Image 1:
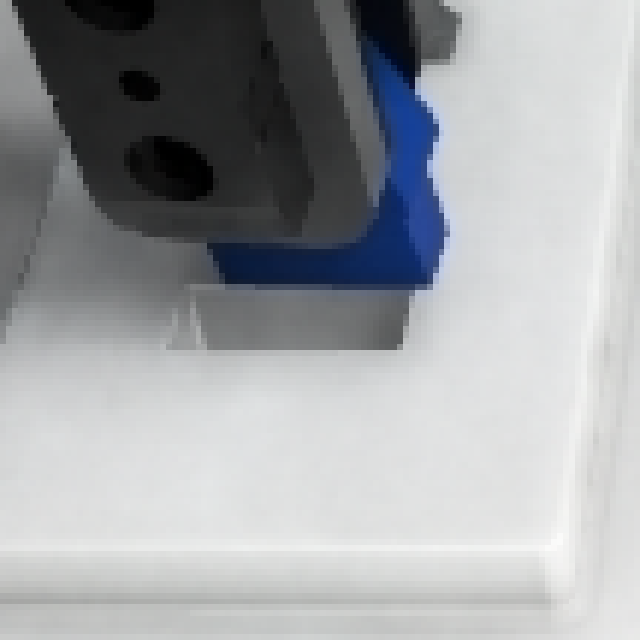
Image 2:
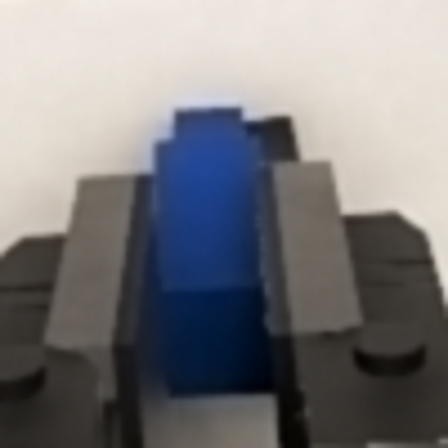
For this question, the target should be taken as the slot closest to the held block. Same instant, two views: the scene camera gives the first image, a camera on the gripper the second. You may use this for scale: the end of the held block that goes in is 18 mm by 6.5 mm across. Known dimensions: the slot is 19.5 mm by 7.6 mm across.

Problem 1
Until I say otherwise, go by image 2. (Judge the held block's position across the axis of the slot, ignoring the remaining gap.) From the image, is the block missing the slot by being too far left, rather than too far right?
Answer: Yes

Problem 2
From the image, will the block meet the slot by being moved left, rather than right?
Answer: No

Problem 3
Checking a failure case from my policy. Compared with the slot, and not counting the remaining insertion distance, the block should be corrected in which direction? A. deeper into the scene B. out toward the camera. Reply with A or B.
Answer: A

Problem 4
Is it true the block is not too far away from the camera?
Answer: Yes

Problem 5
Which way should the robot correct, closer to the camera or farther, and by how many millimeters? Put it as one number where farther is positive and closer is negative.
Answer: +2.1 mm

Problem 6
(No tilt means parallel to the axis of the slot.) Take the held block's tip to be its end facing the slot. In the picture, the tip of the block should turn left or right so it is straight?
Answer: right

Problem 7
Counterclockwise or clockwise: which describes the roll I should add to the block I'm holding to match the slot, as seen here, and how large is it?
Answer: Counterclockwise, 7°.

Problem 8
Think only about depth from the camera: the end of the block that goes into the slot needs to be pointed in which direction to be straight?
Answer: Away from the camera

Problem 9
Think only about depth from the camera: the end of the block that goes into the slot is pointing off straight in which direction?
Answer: Toward the camera
